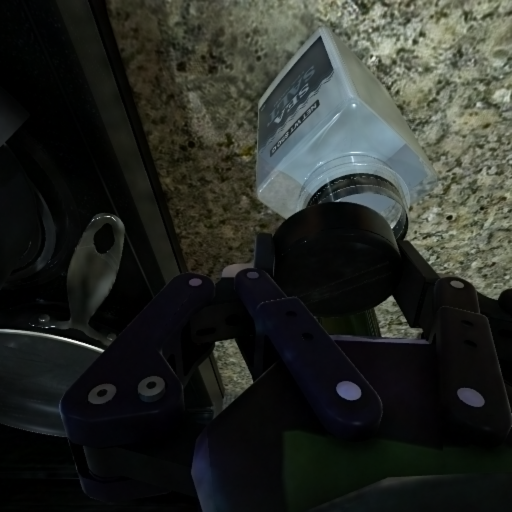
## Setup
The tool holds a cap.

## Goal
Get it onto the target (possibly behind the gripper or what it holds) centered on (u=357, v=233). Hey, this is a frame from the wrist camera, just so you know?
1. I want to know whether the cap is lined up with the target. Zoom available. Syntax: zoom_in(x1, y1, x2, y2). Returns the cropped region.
zoom_in(200, 60, 460, 320)
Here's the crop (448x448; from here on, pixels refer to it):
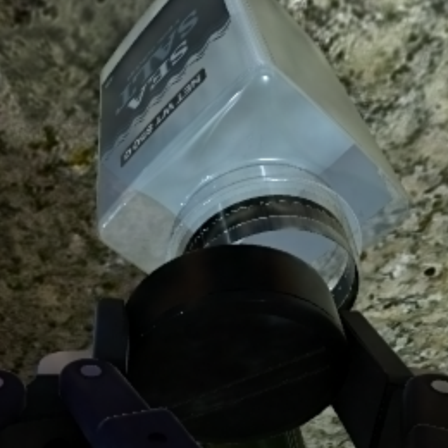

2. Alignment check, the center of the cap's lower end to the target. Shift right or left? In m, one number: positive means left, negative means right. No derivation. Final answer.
-0.0133

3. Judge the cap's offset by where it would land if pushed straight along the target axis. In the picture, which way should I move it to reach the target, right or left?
right

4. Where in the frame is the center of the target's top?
(271, 299)

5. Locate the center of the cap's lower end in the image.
(224, 325)

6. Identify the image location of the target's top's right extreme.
(365, 277)

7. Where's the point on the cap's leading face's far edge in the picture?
(241, 388)

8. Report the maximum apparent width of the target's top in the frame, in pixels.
186

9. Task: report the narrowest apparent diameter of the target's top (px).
130

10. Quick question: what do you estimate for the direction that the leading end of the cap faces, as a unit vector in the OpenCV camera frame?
[0.03, -0.72, 0.69]

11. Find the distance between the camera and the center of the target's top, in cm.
18.0 cm

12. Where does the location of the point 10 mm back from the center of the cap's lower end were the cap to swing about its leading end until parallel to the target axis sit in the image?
(229, 352)

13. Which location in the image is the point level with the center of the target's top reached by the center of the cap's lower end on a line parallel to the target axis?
(220, 300)
